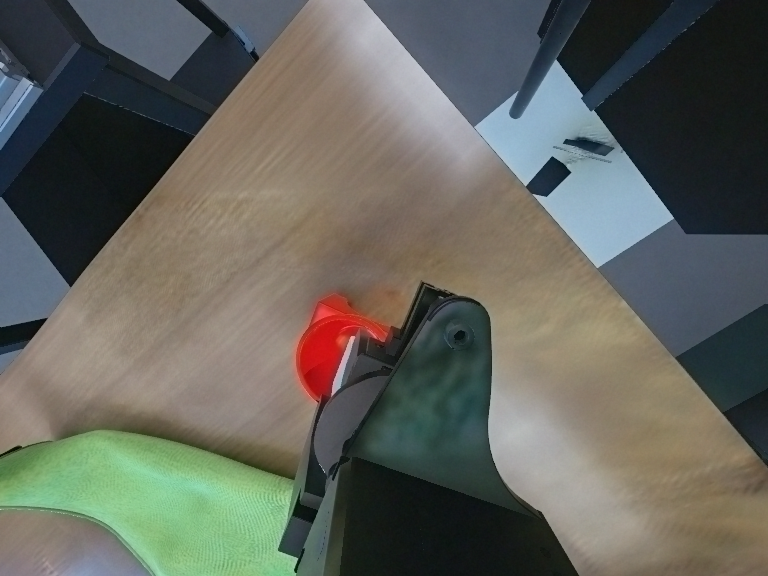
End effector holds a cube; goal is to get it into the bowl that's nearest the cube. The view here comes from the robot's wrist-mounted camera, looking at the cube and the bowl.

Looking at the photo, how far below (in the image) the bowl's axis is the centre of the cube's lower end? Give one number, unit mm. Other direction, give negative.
-3.1
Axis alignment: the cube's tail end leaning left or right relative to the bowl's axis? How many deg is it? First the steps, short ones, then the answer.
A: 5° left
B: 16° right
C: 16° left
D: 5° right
Leading end at [368, 367]
10 mm back along its center line: [369, 378]
If it were straight, that would be at [362, 377]
The difference has a component of 6.7 px right
At about 2.47 px/mm, that's 6.7 / 2.47 = 2.7 mm
Its tail end leans asin(2.7 / 10) = 16° that way, so its leading end points left
Final answer: B
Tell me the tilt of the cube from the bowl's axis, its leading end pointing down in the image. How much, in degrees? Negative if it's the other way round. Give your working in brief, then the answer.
Leading end at [368, 367]
10 mm back along its center line: [369, 378]
If it were straight, that would be at [362, 377]
The difference has a component of 1.0 px down in the image
At about 2.41 px/mm, that's 1.0 / 2.41 = 0.4 mm
Its tail end leans asin(0.4 / 10) = 2° that way, so its leading end points up in the image
Final answer: -2
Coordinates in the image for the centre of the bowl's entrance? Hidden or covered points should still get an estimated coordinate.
[343, 365]
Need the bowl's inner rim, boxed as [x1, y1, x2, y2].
[300, 320, 389, 409]
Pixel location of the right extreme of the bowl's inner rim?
[390, 368]
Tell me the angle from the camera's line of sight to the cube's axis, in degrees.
24°
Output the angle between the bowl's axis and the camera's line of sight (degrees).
27°
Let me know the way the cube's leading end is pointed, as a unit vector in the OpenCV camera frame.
[-0.09, -0.19, 0.98]
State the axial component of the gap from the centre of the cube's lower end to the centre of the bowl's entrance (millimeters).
8.3 mm
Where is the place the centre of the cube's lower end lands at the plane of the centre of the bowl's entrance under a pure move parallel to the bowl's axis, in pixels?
[372, 361]
